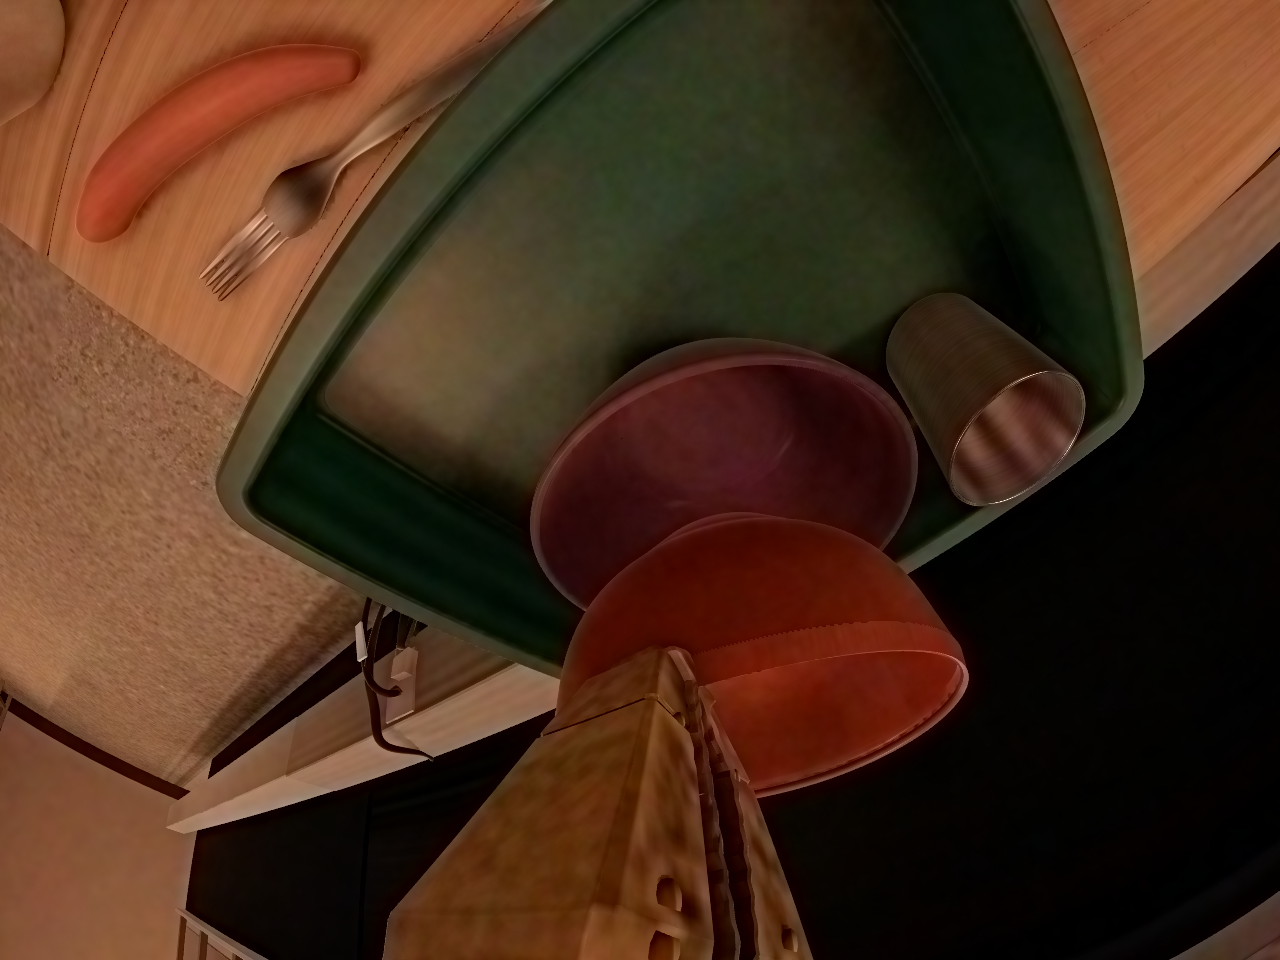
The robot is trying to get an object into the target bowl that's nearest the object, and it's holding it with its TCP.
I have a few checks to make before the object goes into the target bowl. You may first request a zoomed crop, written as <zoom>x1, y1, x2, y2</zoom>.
<zoom>360, 290, 980, 910</zoom>
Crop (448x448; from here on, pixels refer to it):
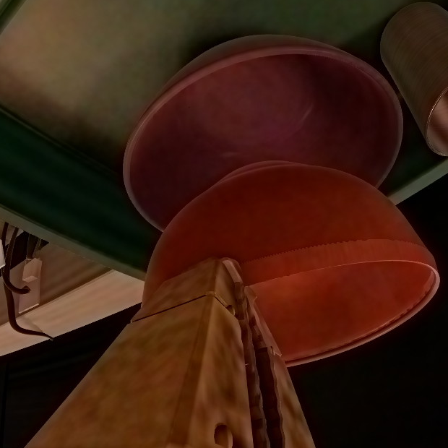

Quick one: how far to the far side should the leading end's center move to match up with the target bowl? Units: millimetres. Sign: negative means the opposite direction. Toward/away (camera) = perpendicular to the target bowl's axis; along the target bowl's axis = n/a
-16.2

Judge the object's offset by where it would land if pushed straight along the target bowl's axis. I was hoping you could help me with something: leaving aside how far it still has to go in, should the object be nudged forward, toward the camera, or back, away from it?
forward
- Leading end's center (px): [263, 197]
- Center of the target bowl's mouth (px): [270, 174]
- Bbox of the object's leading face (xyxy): [207, 158, 318, 229]
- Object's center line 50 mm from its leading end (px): [282, 275]
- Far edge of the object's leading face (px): [271, 226]
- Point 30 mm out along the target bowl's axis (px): [282, 219]
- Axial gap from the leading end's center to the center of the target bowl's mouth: 2.2 mm
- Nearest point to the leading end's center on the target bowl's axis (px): [271, 177]
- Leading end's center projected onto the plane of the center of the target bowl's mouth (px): [262, 194]
